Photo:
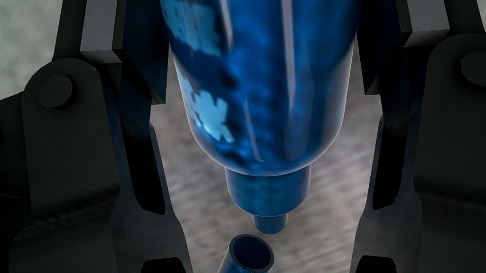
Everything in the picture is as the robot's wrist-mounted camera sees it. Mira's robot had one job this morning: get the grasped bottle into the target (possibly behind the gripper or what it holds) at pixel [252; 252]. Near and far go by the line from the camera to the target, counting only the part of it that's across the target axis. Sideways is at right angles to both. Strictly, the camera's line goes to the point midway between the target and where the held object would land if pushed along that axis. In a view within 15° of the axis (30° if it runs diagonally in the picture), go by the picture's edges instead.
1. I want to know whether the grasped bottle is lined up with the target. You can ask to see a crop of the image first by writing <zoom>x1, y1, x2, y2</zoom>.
<zoom>190, 83, 380, 273</zoom>
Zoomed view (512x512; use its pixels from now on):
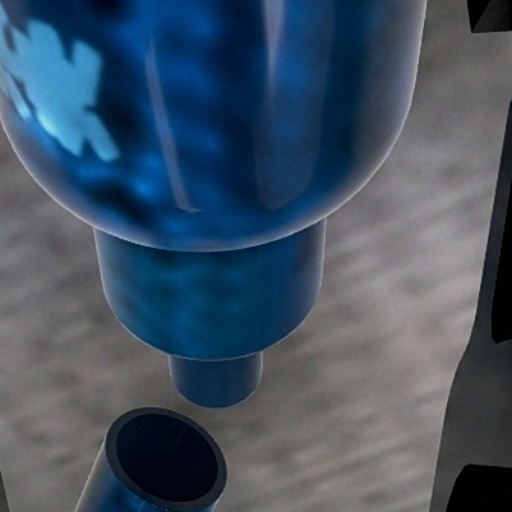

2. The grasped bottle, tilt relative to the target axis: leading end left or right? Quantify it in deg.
Right, 16 degrees

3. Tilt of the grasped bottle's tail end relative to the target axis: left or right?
Left

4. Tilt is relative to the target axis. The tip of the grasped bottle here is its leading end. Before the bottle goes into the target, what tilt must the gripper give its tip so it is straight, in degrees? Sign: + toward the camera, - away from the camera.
+19°

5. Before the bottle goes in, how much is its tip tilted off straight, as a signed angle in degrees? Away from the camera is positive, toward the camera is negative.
+19°

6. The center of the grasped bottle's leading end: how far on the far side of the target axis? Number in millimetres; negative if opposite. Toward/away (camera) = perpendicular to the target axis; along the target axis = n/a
2.5

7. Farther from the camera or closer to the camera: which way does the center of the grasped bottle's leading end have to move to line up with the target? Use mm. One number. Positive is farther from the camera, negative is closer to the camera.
-2.5

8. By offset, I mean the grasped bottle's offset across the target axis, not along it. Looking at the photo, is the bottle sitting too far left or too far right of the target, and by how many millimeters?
Too far right, 1.0 mm

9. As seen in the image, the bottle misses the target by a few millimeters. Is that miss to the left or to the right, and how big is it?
To the right, 1.0 mm
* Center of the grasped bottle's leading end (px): (216, 371)
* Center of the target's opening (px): (167, 455)
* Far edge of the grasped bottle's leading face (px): (228, 335)
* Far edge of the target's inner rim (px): (183, 421)
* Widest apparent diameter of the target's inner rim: 109 px
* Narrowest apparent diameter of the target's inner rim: 79 px
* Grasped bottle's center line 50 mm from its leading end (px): (202, 81)
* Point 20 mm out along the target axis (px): (215, 355)
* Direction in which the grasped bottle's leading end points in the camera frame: [0.08, 0.74, 0.67]

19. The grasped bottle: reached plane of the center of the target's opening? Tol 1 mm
No
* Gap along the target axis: 15.5 mm
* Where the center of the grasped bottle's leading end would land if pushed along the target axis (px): (179, 447)
